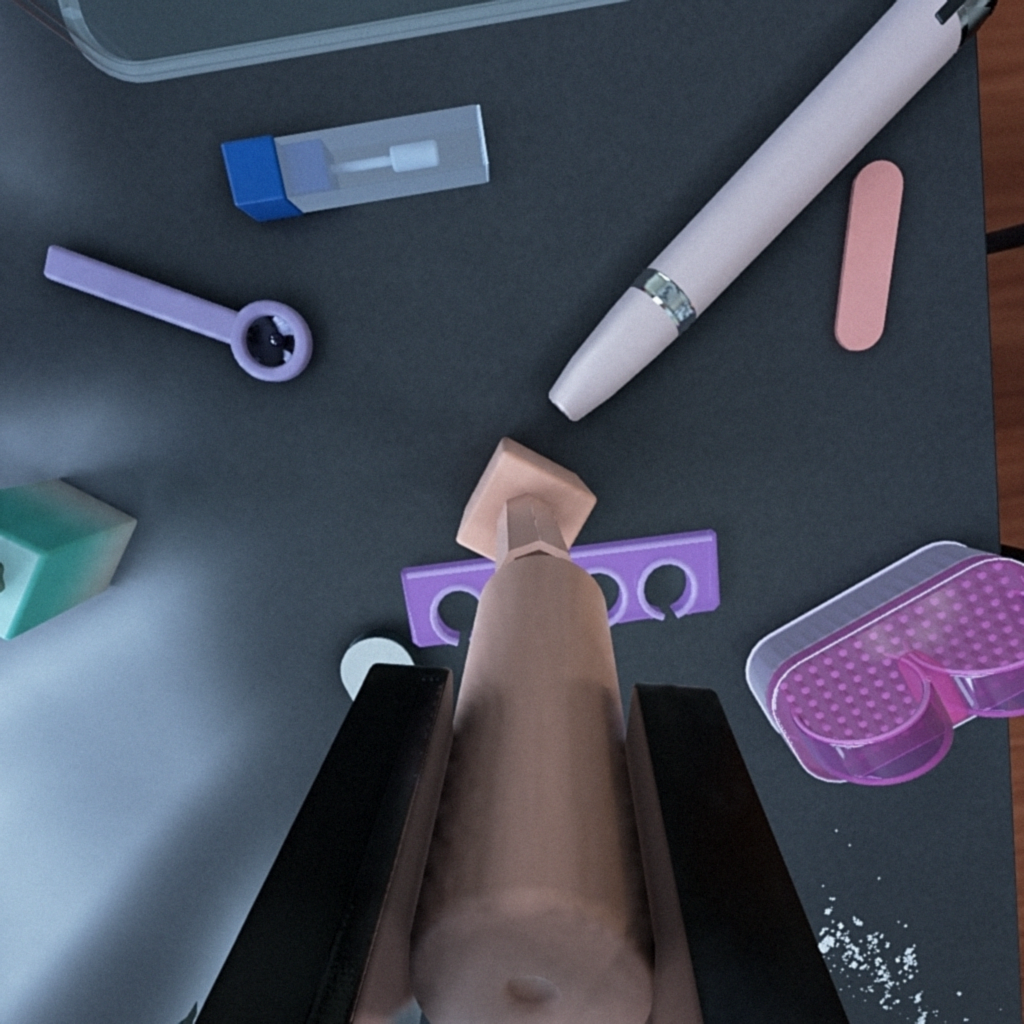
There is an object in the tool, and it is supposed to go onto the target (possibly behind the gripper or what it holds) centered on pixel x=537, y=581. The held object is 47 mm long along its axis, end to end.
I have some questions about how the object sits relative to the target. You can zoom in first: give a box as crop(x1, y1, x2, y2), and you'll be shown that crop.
crop(280, 480, 770, 970)
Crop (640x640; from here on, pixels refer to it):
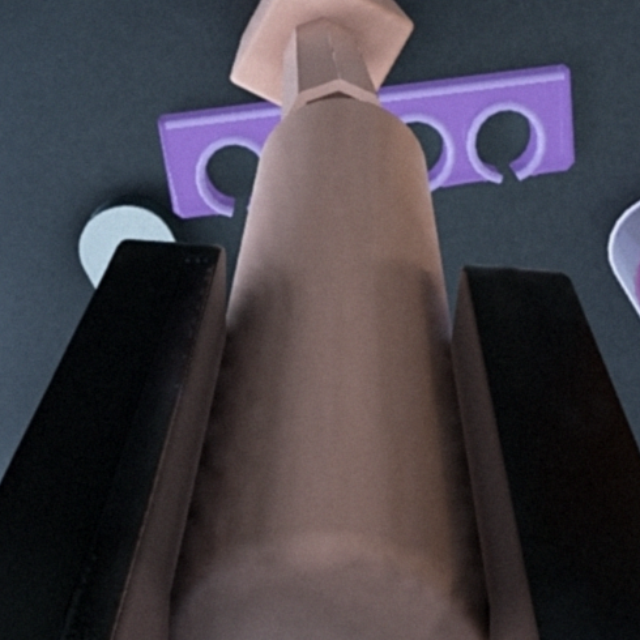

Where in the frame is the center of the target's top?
[335, 132]

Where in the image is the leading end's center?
[342, 174]

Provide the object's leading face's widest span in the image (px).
168 px

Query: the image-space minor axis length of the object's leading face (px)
146 px

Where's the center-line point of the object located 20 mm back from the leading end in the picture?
[338, 299]

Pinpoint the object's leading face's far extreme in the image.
[355, 244]

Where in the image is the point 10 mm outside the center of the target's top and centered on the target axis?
[341, 161]

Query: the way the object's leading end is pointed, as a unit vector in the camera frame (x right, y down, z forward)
[0.06, -0.35, 0.93]

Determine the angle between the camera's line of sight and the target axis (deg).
19°

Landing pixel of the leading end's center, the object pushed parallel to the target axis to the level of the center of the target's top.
[334, 132]

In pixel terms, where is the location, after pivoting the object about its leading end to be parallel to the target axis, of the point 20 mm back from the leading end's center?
[358, 269]

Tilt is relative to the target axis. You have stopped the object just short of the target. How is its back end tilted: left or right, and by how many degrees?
Left, 6°

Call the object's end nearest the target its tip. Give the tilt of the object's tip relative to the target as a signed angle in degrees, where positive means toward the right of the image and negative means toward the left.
+6°

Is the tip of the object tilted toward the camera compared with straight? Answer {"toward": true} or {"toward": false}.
{"toward": true}

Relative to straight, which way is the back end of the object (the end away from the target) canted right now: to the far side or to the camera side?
Far side

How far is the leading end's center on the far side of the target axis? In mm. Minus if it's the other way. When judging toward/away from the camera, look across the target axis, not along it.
0.0
